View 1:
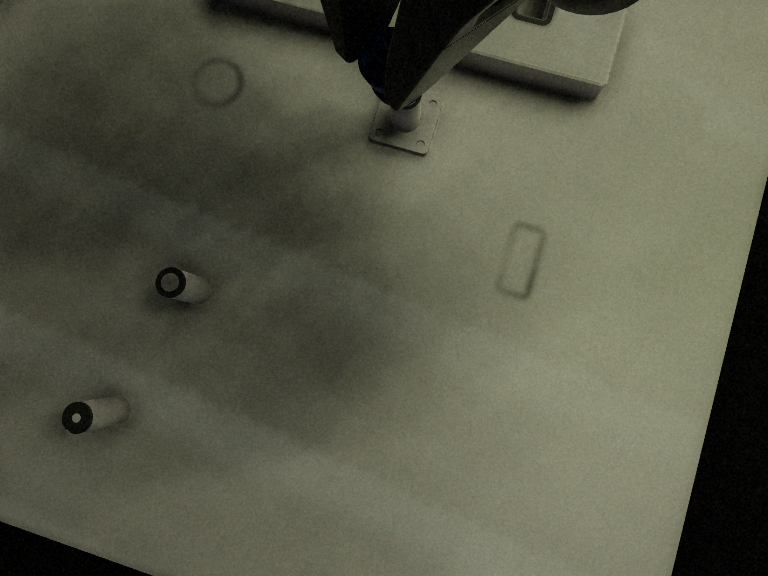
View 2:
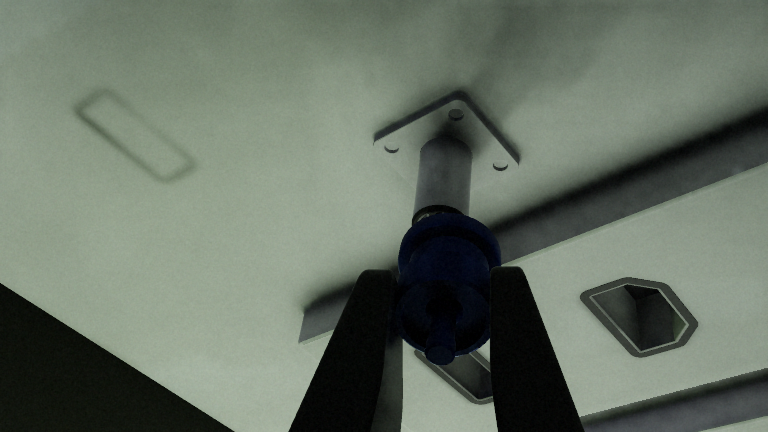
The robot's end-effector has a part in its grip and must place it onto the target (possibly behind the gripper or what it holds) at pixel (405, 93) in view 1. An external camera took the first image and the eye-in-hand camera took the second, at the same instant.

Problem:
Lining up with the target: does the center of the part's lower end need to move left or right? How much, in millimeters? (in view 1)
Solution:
right, 1 mm
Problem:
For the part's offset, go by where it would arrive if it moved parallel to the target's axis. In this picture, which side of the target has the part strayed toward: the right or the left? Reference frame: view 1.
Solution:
It has strayed toward the left.
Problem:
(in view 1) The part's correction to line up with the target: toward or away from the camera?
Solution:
Toward
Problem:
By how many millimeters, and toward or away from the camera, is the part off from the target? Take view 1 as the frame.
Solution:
1 mm away from the camera.
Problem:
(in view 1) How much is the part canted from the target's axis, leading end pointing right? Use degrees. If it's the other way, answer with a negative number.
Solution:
12
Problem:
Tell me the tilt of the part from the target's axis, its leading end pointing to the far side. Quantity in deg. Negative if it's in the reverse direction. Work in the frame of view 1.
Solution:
10
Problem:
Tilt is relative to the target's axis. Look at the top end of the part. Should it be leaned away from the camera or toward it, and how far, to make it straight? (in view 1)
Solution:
Away from the camera, 10 degrees
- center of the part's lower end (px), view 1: (400, 78)
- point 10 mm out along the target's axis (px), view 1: (405, 73)
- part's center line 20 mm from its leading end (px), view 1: (379, 47)
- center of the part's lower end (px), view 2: (450, 254)
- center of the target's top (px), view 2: (439, 227)
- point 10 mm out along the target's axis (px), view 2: (435, 280)
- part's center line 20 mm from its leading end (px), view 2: (440, 346)
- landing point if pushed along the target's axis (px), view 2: (452, 227)
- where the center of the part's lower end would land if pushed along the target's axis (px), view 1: (400, 88)
